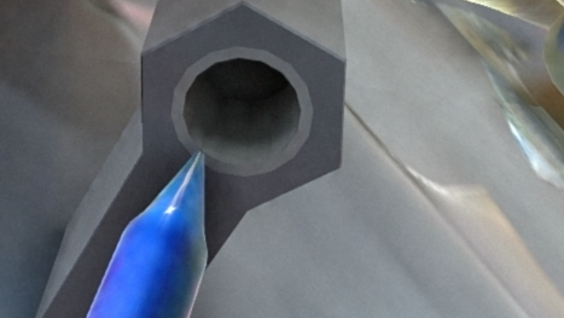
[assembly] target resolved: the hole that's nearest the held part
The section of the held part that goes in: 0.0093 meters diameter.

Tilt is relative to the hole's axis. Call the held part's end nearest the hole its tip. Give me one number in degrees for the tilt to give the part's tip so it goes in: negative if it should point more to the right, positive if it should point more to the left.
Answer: +6°
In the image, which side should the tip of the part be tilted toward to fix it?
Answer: Left
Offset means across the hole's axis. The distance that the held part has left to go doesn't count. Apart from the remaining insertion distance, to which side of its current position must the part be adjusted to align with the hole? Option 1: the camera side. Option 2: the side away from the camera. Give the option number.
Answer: 1
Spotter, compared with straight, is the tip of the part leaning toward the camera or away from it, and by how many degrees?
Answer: Toward the camera, 9°
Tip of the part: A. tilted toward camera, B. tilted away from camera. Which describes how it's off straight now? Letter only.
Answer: A
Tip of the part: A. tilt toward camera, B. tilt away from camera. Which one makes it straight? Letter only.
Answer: B
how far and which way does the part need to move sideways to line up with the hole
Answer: 4 mm right
